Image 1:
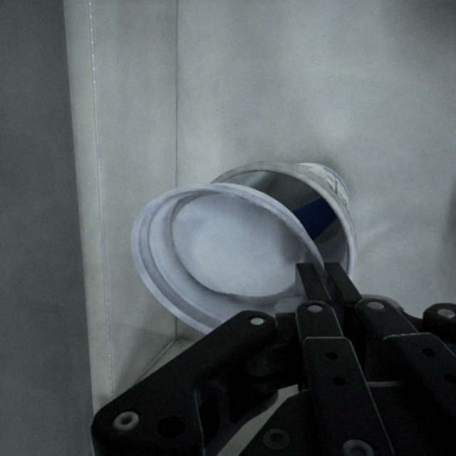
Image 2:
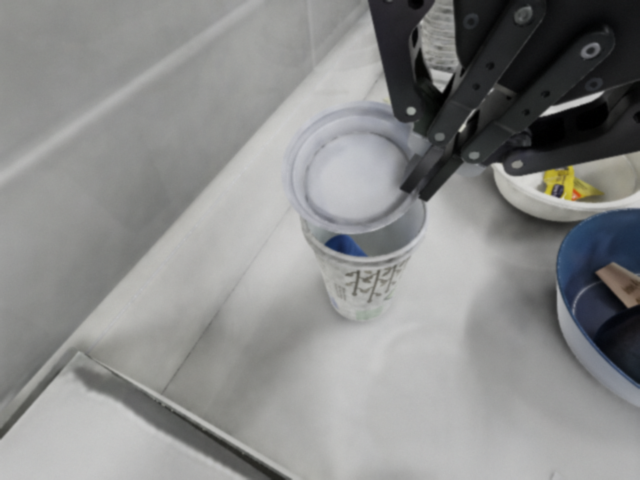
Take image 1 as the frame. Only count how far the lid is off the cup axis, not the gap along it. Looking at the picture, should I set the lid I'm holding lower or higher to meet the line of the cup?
lower

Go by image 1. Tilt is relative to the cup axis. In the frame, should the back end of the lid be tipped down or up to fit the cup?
up

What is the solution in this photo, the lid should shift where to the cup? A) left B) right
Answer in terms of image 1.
B

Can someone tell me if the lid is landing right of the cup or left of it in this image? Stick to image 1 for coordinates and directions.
It's landing left of it.

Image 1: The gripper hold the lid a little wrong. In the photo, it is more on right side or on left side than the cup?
Left side
